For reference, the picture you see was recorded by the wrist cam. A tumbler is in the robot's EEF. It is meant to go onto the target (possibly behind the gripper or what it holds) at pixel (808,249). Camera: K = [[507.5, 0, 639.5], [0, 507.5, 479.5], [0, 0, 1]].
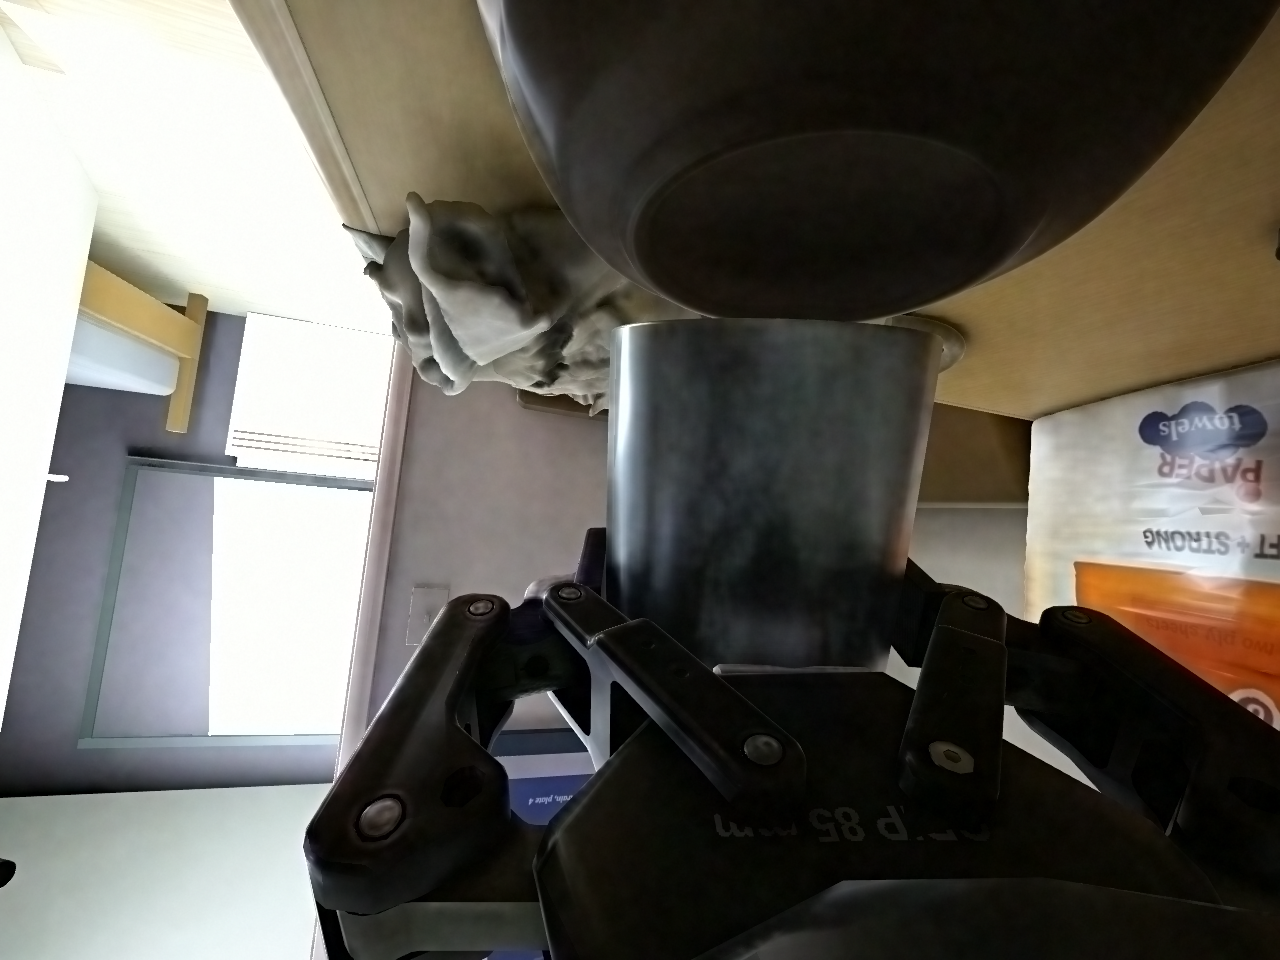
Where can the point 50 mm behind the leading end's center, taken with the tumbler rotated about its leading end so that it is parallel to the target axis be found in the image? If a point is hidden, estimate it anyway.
[750, 530]
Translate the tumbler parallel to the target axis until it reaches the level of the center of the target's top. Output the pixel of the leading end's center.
[774, 225]
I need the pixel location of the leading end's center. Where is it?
[765, 338]
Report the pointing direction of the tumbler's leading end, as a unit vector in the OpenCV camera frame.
[0.05, -0.98, -0.19]
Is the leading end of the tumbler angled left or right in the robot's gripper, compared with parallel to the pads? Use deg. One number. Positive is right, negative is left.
1
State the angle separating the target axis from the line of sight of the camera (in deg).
61°
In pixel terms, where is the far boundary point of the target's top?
[799, 316]
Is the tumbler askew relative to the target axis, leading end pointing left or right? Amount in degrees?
right, 1°
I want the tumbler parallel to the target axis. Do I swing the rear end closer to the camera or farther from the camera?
closer
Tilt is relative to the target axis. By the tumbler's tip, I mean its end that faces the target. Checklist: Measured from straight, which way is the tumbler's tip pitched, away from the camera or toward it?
The tip is pitched 15° toward the camera.
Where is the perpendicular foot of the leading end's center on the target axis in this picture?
[800, 354]
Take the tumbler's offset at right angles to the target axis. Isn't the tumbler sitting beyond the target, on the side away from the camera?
No
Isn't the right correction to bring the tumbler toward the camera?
No
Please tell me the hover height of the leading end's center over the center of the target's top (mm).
30.7 mm
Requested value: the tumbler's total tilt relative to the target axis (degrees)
15°
